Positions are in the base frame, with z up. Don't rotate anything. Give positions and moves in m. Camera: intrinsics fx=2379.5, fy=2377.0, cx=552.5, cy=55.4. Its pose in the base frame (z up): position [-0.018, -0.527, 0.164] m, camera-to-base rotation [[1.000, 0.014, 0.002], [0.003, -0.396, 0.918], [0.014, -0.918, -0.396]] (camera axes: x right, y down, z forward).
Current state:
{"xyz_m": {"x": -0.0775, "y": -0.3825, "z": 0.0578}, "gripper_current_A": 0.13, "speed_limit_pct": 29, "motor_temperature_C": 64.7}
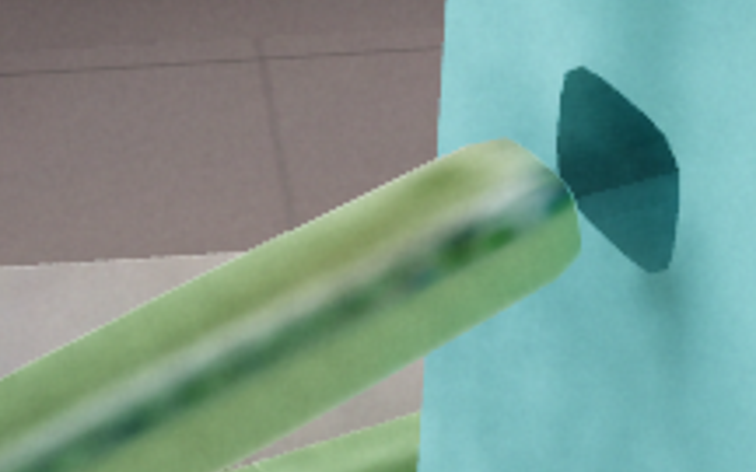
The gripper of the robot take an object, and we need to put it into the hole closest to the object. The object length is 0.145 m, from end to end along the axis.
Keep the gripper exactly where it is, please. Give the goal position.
{"x": -0.0775, "y": -0.3825, "z": 0.0578}
